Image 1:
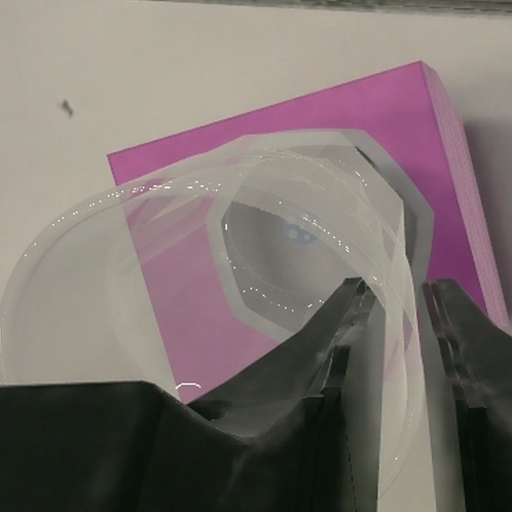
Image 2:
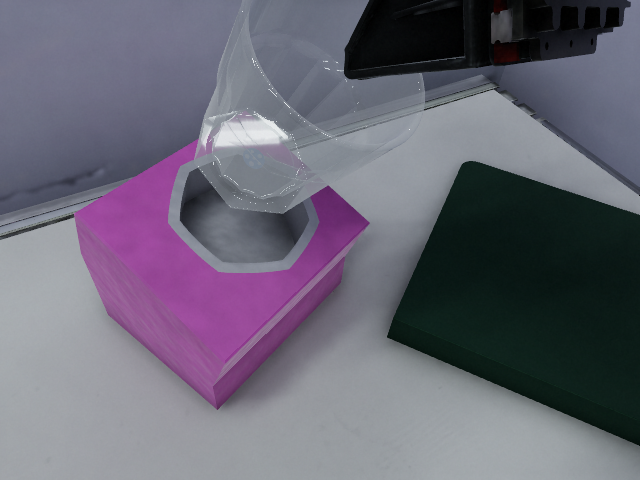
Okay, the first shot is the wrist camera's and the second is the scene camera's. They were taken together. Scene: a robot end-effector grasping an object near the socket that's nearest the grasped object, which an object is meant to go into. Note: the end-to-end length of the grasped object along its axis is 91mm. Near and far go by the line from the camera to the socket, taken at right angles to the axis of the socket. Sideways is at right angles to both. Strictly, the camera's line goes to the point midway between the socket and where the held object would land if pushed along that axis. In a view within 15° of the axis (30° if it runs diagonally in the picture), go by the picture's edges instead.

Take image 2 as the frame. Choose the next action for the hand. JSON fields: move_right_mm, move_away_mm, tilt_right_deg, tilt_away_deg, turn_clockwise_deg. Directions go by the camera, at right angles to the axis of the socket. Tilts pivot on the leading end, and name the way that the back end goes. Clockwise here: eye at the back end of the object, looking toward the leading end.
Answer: {"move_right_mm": 4.5, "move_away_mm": -10.5, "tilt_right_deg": -13, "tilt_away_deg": 5, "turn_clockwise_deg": 0}
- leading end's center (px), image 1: (302, 225)
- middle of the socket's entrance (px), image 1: (317, 242)
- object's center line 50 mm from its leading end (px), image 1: (261, 294)
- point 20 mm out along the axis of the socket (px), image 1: (300, 252)
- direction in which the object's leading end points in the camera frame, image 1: [0.06, -0.33, 0.94]
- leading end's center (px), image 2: (252, 159)
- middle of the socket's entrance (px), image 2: (245, 207)
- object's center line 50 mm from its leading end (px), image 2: (295, 109)
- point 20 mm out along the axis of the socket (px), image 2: (252, 187)
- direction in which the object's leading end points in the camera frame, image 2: [-0.49, 0.33, 0.80]
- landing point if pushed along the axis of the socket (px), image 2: (242, 190)
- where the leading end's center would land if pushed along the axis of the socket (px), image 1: (328, 214)
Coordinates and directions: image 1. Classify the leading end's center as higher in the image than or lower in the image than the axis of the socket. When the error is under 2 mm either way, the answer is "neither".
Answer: higher
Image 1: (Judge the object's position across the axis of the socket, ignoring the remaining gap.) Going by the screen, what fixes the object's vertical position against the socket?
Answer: Bring it lower
